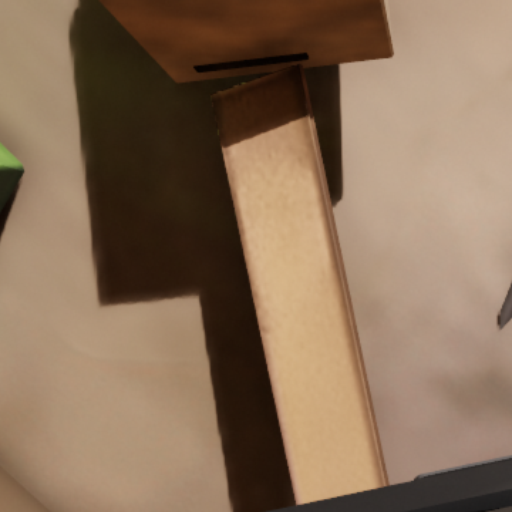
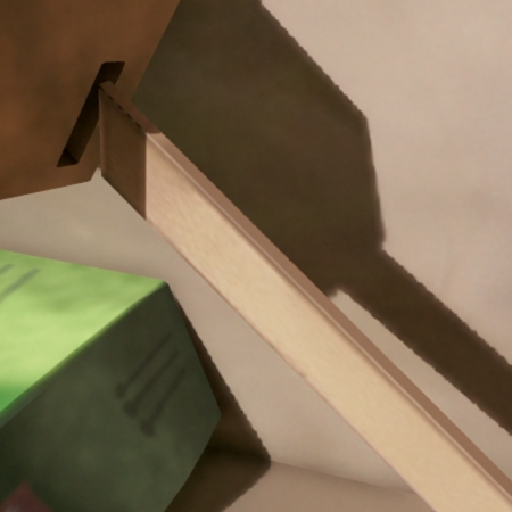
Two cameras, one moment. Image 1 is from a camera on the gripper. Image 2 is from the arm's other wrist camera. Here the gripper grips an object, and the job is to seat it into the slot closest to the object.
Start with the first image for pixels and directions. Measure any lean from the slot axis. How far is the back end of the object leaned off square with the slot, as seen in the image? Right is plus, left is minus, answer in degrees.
4.9°
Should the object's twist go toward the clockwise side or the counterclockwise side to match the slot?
clockwise
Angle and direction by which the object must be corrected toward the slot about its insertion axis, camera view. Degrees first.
19.8° clockwise
